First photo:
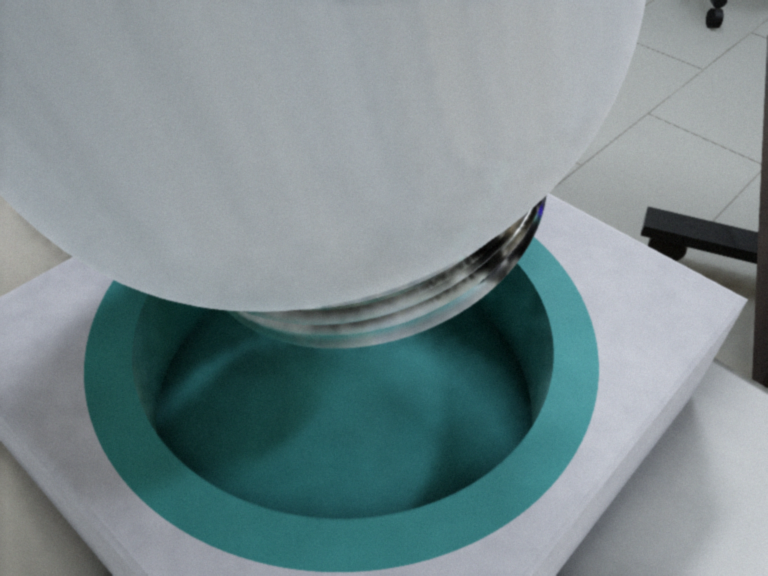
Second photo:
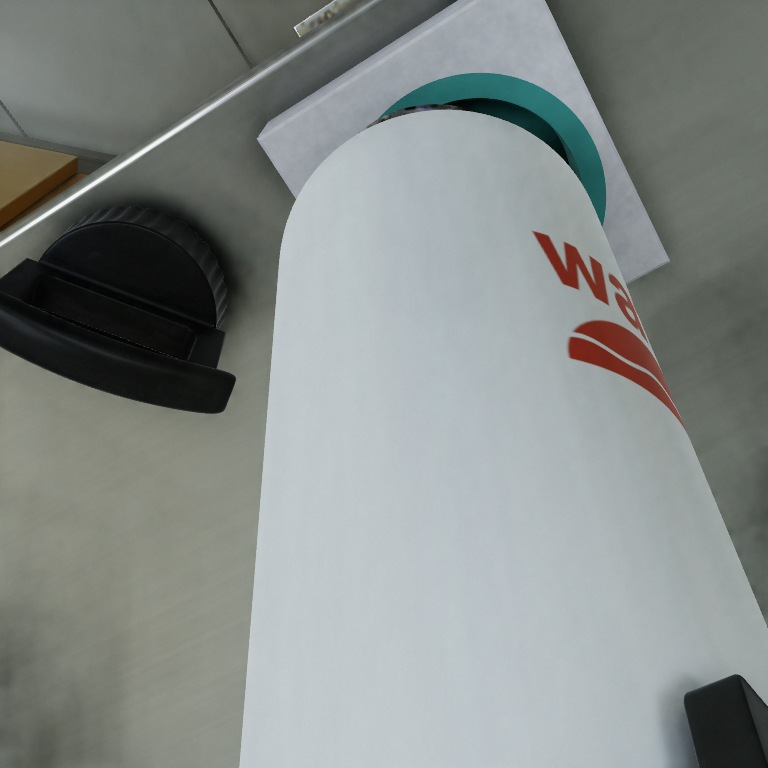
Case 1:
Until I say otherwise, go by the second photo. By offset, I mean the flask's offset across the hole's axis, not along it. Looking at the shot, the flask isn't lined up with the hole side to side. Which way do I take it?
Right

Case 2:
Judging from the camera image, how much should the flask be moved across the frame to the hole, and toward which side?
16.0 mm toward the right

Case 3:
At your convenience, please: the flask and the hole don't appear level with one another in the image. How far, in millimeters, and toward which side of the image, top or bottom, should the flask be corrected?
Toward the bottom, 7.9 mm

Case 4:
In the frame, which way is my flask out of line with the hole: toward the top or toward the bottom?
top

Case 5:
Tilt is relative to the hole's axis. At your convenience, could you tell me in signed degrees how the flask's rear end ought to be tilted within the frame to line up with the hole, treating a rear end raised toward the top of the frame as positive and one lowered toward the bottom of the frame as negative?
+16.2°

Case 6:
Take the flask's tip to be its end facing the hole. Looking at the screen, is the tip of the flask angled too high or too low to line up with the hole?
Too high

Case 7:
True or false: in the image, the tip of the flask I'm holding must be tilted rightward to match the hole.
True
